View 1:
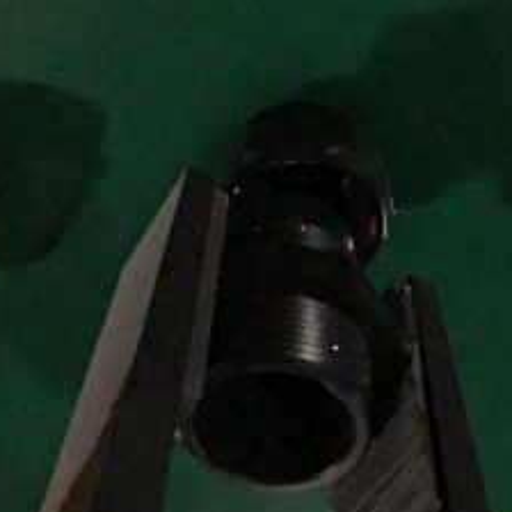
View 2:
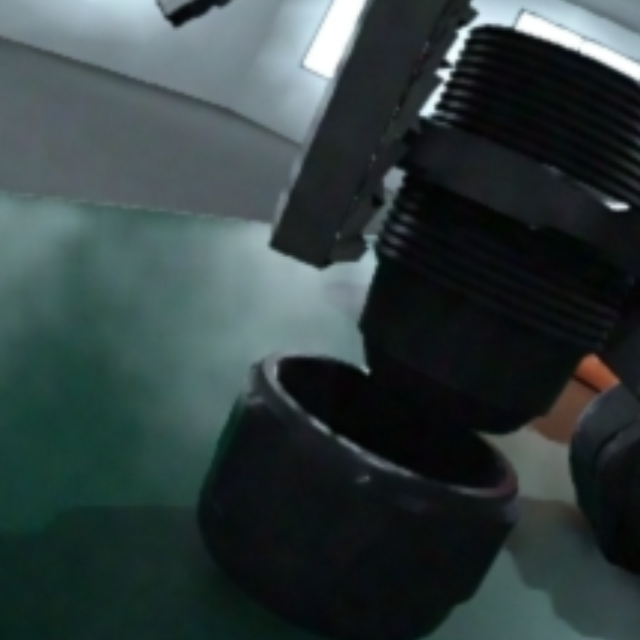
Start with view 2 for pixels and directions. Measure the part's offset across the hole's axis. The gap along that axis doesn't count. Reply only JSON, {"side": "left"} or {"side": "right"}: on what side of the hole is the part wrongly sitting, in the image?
{"side": "right"}
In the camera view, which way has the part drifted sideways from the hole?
To the right
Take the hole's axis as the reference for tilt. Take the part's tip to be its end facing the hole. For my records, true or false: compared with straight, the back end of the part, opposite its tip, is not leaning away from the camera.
False
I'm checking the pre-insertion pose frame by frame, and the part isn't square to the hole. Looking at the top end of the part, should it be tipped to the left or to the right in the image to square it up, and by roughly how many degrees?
To the right, about 2°
